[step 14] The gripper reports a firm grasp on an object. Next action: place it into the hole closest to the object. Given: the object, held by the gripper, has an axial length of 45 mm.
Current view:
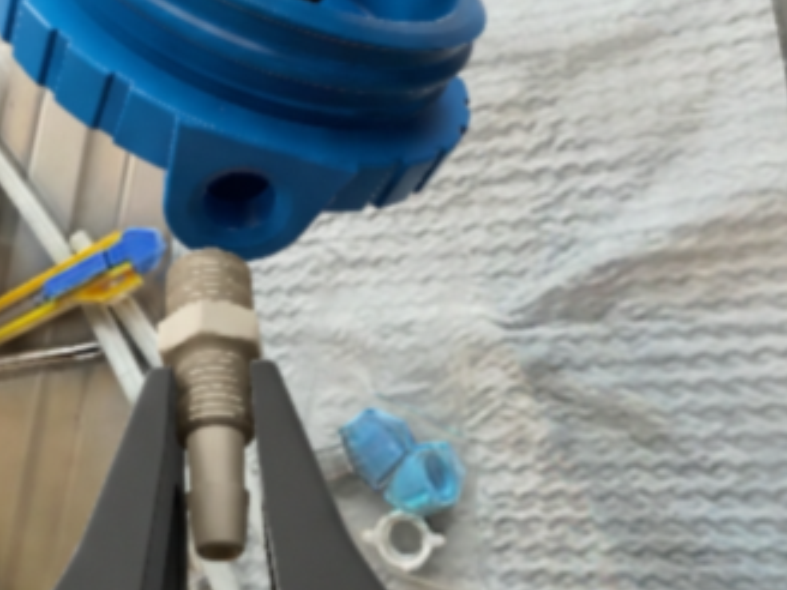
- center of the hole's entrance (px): x=240, y=208
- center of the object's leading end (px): x=208, y=274
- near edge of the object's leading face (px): x=206, y=246
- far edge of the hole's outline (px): x=241, y=243
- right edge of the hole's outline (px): x=287, y=204
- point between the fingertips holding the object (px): x=214, y=385
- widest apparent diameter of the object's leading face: 85 px
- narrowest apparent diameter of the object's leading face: 55 px
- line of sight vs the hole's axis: 40°
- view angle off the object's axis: 49°
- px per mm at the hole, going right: 5.5
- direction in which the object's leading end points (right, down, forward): [-0.03, -0.72, 0.69]
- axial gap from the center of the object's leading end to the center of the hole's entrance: 22 mm
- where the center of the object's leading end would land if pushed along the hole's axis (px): x=204, y=186
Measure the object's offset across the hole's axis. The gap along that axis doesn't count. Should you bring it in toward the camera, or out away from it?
Out away from it
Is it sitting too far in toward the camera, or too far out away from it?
Too far in toward the camera
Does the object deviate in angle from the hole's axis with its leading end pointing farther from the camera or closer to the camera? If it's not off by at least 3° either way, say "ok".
closer
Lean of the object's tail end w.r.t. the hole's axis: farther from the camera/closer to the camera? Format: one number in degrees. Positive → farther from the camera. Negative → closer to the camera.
5
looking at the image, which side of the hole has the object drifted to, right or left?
left
